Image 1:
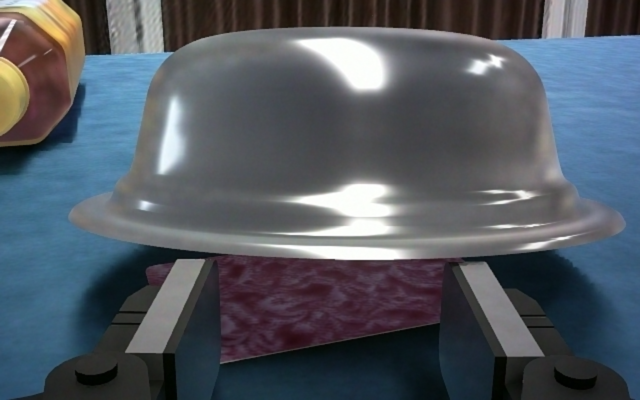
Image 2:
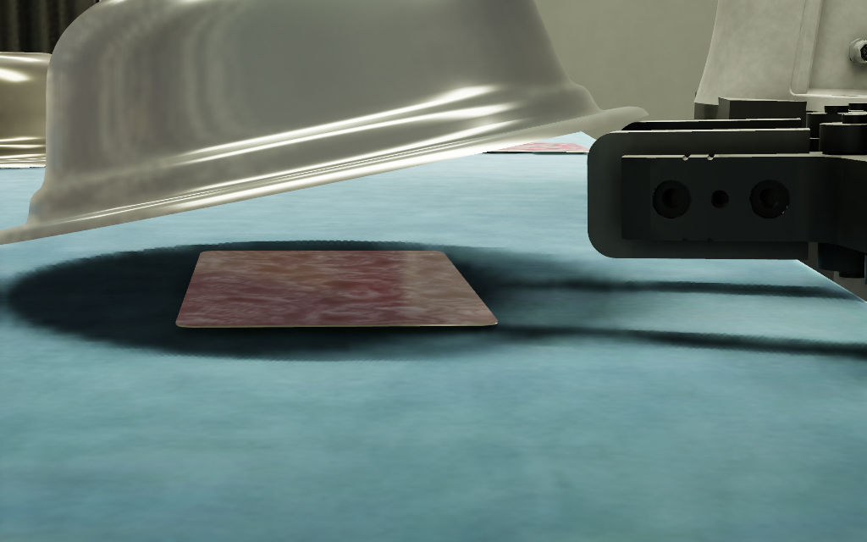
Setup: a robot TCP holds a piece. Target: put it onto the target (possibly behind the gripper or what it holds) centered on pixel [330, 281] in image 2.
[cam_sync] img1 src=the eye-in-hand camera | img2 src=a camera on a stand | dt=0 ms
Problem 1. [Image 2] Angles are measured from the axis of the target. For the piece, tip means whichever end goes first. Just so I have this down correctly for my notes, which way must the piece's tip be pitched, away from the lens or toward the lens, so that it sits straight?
Away
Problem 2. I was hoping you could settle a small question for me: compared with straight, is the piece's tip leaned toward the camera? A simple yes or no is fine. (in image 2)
Yes
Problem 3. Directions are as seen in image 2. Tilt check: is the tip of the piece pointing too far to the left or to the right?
right
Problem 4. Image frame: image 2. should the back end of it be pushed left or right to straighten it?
right
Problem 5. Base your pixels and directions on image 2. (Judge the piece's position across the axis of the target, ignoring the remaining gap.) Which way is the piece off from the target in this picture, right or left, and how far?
Left, 2 mm
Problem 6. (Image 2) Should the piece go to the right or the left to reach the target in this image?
The right
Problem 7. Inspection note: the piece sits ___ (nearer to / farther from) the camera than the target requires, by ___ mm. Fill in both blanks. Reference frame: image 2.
Farther from, 7 mm
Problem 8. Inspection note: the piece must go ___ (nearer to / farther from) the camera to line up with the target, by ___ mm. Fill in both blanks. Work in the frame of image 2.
Nearer to, 7 mm
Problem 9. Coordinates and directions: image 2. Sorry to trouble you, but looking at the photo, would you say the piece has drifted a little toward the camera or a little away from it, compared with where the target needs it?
away
